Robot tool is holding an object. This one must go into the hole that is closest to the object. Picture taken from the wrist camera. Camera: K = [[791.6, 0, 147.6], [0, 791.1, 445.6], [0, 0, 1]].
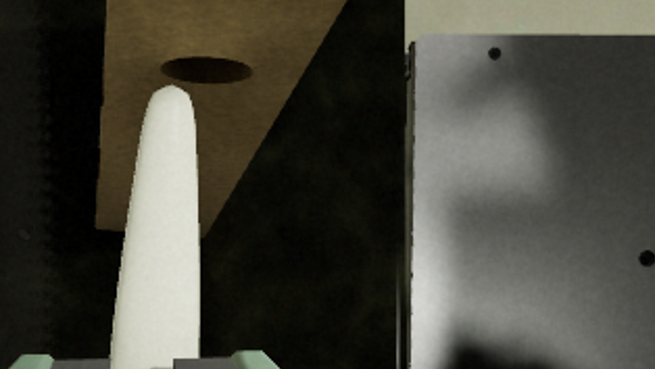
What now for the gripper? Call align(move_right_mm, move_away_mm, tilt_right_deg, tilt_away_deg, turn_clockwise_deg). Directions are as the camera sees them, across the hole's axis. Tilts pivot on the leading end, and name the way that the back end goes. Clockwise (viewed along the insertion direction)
align(5.1, 0.1, 0, 11, 0)

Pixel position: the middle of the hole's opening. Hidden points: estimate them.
(206,70)

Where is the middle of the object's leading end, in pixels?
(171,87)

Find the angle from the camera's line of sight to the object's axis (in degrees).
55 degrees

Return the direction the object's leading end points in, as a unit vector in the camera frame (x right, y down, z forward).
[0.06, -0.98, 0.19]

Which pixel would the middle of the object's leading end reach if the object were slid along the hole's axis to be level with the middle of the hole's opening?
(172,68)

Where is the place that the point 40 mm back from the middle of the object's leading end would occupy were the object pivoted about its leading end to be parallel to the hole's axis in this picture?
(154,350)
